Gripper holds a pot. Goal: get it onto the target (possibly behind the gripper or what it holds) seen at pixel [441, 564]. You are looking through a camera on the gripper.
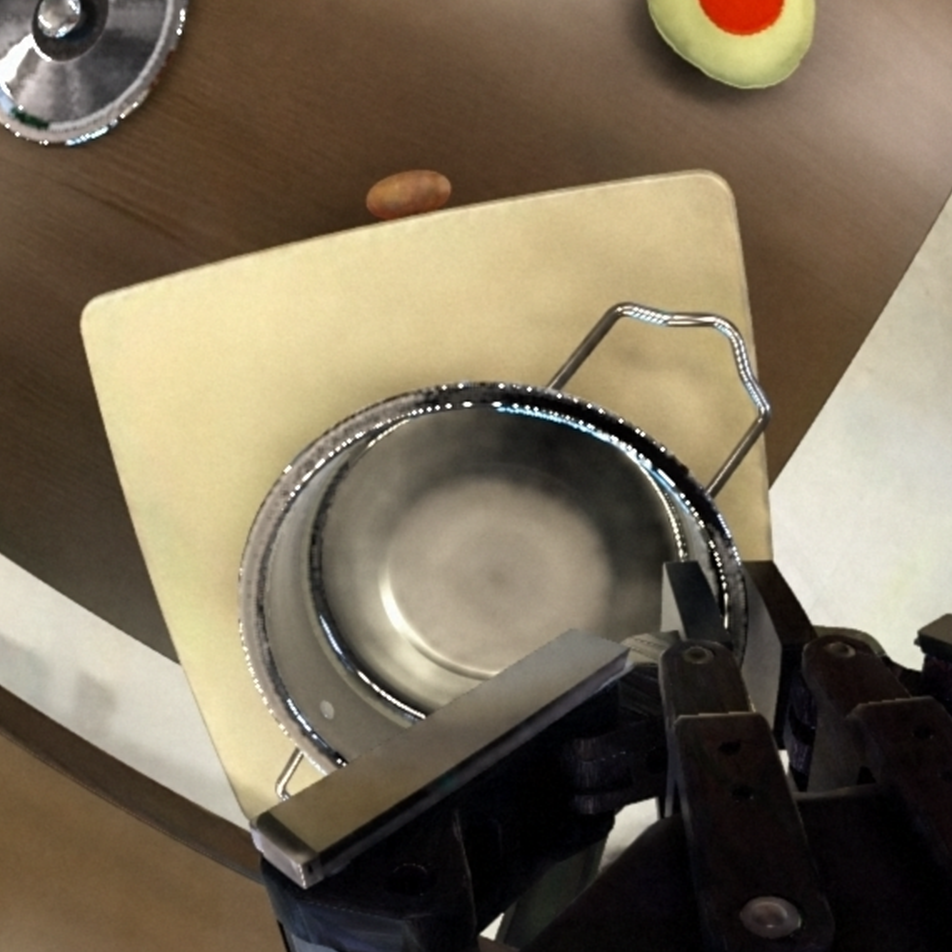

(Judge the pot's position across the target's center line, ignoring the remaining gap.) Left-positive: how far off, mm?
-13 mm
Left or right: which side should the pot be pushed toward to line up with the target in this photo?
left
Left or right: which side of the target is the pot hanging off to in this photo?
right
